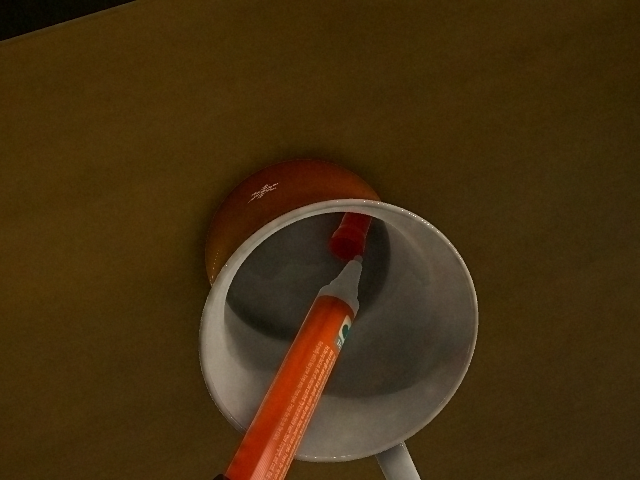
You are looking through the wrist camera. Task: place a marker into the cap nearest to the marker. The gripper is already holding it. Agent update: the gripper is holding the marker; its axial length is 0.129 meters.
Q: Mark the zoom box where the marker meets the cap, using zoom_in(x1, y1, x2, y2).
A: zoom_in(310, 210, 430, 330)
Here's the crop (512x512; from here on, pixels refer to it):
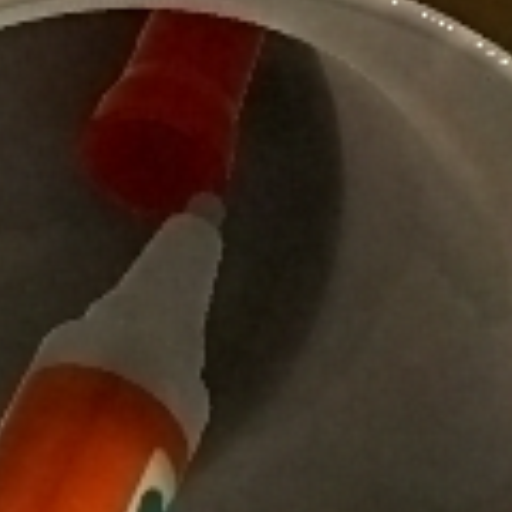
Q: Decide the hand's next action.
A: Swing the marker's back end 4 deg right, pivoting on its leading end. Move the marker 6.6 mm left and 2.9 mm away from the camera. Then push it straight in.
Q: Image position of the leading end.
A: (209, 201)
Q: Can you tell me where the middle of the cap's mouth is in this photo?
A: (153, 164)
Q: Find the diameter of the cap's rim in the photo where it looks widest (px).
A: 126 px
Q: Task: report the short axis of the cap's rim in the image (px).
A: 84 px
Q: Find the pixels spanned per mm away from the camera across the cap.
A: 6.6
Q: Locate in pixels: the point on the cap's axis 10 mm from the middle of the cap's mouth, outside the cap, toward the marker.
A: (124, 235)
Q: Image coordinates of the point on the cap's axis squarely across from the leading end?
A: (140, 195)
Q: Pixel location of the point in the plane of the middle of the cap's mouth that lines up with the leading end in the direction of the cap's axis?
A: (221, 170)
